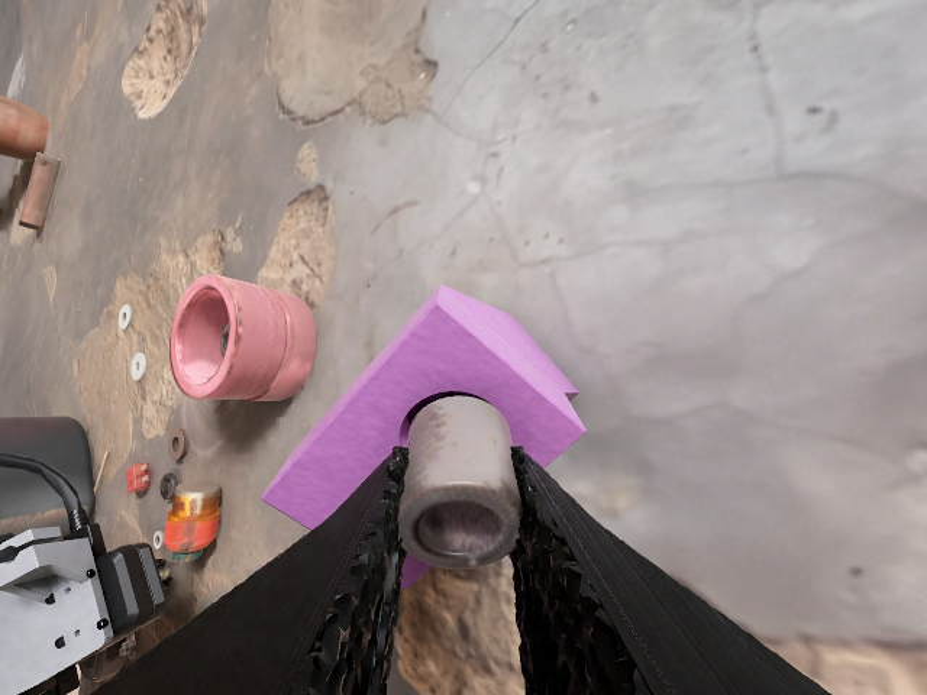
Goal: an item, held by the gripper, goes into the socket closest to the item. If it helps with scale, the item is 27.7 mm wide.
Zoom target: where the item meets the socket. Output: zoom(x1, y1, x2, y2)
zoom(330, 300, 620, 590)
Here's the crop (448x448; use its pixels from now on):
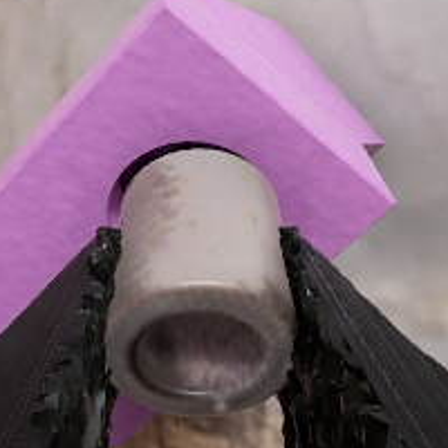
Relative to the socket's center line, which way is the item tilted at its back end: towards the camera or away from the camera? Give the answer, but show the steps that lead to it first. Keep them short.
If it were straight, the item would be seen about 32° from end-on
It's seen about 41° from end-on
Its back end leans 41 - 32 = 9° away from the camera, so its leading end points towards the camera
Answer: Away
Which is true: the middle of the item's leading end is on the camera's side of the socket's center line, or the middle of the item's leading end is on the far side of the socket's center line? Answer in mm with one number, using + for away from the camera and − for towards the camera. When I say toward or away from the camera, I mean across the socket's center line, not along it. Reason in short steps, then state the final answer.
Leading end at (199, 210), socket at (190, 217)
Gap along the axis ≈ 5.9 mm
Pushed straight in, it lands at (199, 193)
Its miss has a component of 24.4 px towards the camera
Scale that way ≈ 4.63 px/mm
Offset = 24.4 / 4.63 = 5.3 mm
Answer: -5.3
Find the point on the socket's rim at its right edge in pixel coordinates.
(275, 217)
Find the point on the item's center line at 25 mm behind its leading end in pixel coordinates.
(200, 330)
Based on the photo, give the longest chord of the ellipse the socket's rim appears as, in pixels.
168 px
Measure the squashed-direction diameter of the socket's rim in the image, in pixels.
145 px
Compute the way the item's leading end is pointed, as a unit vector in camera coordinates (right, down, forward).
[-0.01, -0.48, 0.88]
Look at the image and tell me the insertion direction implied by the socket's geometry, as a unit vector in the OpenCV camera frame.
[-0.02, -0.33, 0.95]
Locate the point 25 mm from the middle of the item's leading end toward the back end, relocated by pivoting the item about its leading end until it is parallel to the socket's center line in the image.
(201, 308)
